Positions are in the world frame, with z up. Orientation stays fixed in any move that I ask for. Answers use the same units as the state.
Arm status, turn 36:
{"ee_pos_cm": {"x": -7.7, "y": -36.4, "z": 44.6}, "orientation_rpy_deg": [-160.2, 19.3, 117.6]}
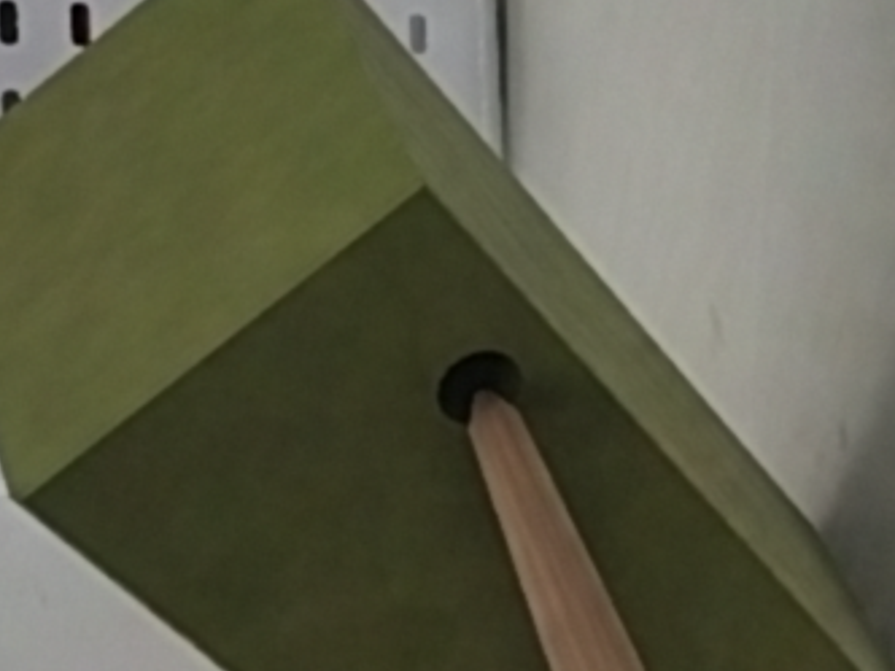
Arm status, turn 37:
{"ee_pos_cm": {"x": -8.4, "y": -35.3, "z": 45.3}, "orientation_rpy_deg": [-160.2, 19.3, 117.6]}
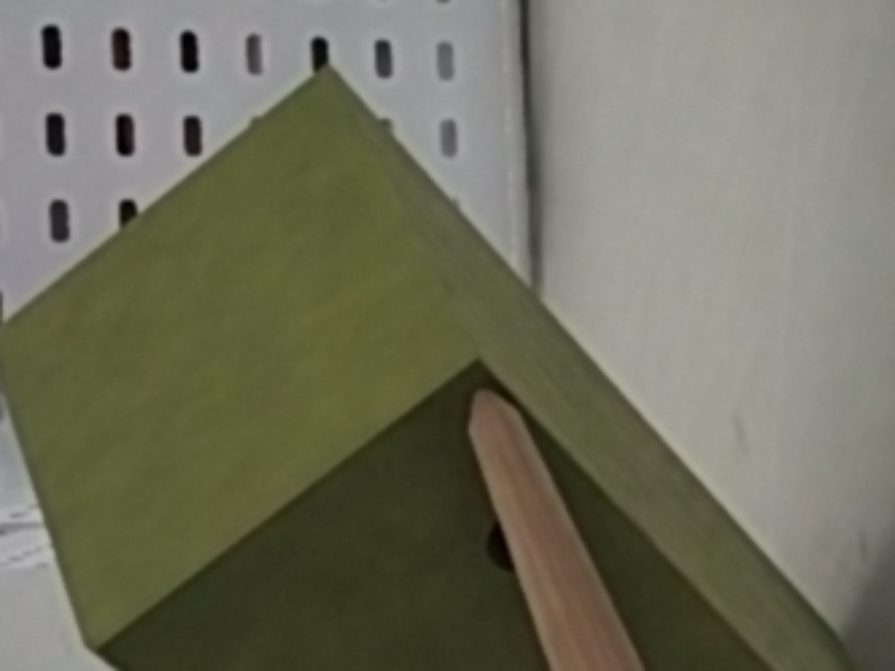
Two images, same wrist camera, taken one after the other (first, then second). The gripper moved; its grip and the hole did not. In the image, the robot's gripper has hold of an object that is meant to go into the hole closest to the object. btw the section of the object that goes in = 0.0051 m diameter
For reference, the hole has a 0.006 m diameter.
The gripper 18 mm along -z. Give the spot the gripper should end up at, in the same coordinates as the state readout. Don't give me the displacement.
{"x": -8.4, "y": -35.3, "z": 43.5}
